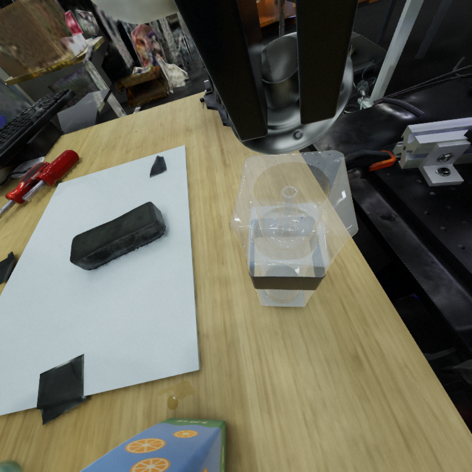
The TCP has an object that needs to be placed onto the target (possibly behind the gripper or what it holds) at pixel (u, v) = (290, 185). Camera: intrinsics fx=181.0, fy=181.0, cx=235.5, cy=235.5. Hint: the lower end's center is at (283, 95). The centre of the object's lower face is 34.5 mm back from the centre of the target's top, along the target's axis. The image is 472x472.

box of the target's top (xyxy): [228, 148, 361, 234]
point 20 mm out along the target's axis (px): (293, 140)
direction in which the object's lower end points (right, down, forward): [0.35, 0.04, 0.94]
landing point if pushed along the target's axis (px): (281, 190)
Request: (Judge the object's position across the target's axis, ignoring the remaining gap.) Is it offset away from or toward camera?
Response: Toward
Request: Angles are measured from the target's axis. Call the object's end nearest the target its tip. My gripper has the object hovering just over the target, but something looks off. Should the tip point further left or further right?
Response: Further left.
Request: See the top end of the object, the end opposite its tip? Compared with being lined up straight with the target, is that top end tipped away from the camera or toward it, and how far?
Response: Toward the camera, 29.1 degrees.
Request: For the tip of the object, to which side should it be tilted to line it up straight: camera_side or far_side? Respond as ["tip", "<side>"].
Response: ["tip", "camera_side"]
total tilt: 29.6°
